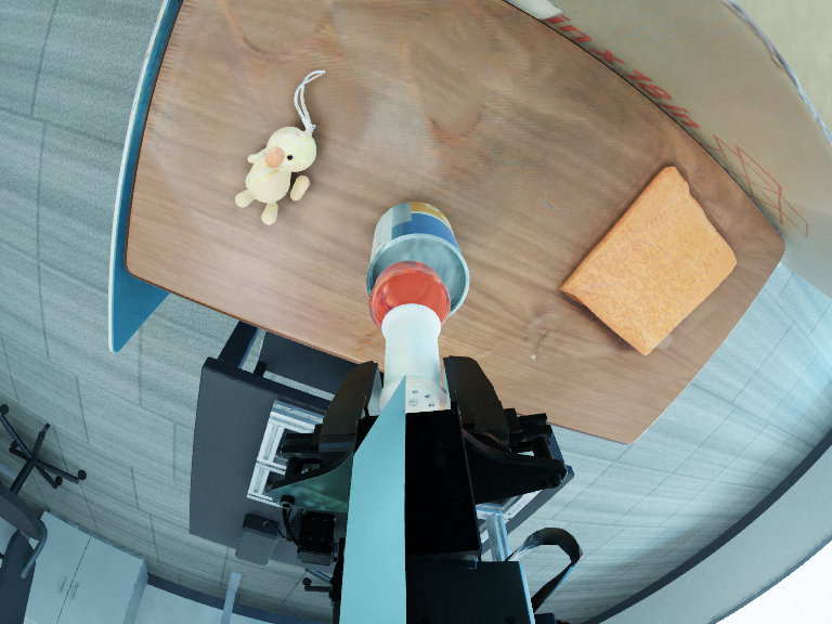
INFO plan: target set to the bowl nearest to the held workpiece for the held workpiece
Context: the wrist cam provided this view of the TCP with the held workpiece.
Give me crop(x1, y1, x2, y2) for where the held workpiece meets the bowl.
crop(350, 220, 580, 450)
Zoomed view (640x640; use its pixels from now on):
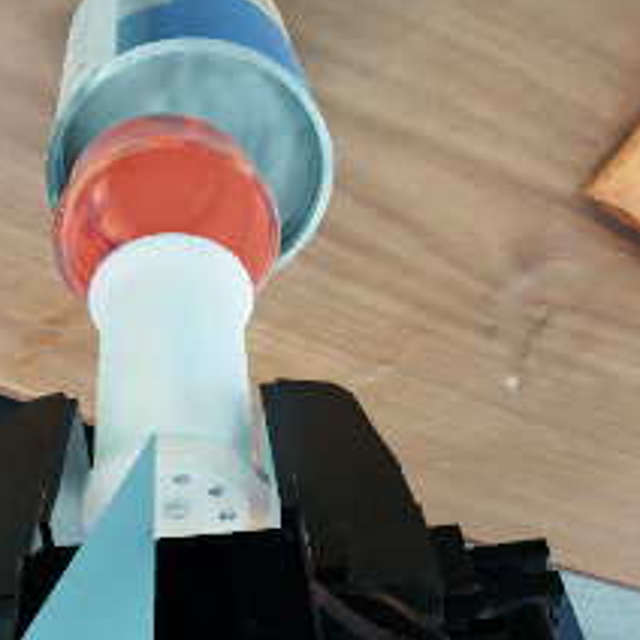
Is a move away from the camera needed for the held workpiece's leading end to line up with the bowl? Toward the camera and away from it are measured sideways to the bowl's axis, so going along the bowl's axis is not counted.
yes
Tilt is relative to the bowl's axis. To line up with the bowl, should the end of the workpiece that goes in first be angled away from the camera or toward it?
away
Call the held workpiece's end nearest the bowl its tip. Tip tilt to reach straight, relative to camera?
8° away from the camera.
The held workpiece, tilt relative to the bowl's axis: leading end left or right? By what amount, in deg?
right, 1°
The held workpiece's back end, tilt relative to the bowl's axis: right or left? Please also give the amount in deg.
left, 1°
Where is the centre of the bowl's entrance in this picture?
[166, 242]
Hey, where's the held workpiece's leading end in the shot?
[170, 297]
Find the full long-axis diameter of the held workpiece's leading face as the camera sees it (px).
163 px
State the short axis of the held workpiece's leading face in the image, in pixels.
123 px
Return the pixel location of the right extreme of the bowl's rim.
[270, 236]
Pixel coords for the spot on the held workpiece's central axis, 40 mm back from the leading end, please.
[175, 468]
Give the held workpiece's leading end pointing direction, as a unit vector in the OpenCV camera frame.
[-0.02, -0.63, 0.78]
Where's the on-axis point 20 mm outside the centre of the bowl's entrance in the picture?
[169, 295]
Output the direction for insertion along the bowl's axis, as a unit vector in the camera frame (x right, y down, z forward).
[-0.04, -0.51, 0.86]
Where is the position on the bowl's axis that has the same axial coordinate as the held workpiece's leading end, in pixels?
[171, 323]
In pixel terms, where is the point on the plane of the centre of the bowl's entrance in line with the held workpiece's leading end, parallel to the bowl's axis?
[166, 217]
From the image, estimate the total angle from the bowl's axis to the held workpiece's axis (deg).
8°
